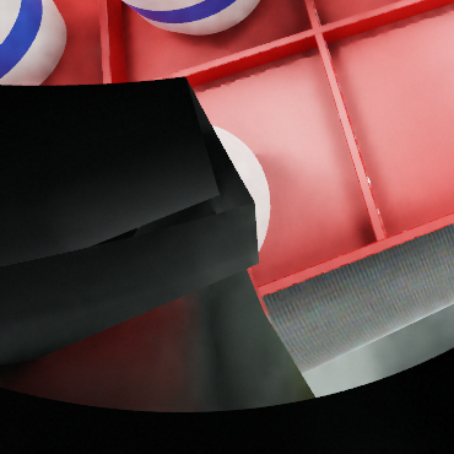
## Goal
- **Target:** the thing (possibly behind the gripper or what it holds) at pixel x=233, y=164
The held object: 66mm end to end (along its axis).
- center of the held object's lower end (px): [178, 212]
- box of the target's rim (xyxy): [111, 34, 377, 337]
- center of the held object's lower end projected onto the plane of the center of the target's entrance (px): [198, 214]
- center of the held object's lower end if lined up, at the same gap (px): [218, 158]
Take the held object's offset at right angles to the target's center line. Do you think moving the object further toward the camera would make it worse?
No
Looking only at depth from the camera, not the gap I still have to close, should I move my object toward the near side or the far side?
Toward the near side.
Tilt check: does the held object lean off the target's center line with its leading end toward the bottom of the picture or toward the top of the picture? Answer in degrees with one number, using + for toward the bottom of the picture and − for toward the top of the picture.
-10
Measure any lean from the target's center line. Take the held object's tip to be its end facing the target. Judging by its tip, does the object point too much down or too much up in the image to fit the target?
up
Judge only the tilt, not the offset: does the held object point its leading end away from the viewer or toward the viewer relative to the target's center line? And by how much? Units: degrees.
away, 9°
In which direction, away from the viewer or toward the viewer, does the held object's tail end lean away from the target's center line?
toward
